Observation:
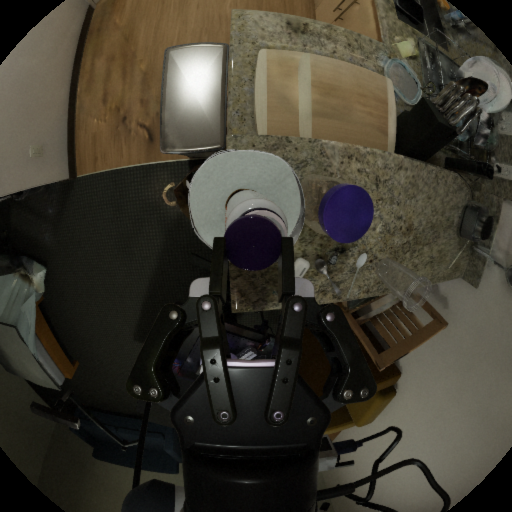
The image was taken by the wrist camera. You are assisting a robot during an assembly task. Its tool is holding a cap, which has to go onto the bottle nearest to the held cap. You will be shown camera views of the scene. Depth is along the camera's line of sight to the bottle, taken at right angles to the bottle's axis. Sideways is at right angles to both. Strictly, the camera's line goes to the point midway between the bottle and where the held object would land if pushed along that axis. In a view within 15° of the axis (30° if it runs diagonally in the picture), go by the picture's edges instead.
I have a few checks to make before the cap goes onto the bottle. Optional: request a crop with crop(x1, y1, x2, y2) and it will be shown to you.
crop(200, 190, 310, 300)
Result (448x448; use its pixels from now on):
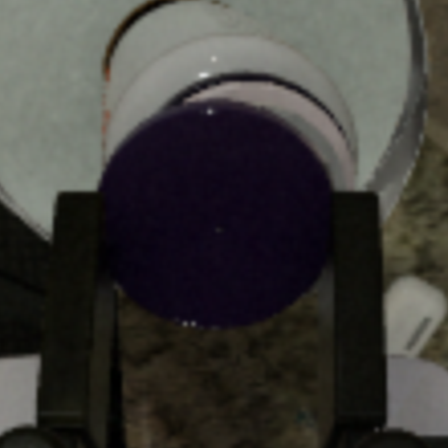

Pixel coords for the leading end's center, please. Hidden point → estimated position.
(215, 213)

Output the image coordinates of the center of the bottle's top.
(252, 200)

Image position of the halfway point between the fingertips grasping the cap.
(215, 216)

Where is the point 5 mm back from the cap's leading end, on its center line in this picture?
(215, 226)

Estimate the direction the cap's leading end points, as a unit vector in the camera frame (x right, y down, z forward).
[-0.01, -0.46, 0.89]

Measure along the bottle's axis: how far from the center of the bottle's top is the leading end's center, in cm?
0.49 cm

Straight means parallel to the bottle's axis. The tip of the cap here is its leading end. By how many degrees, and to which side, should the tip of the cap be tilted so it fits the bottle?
8° to the left
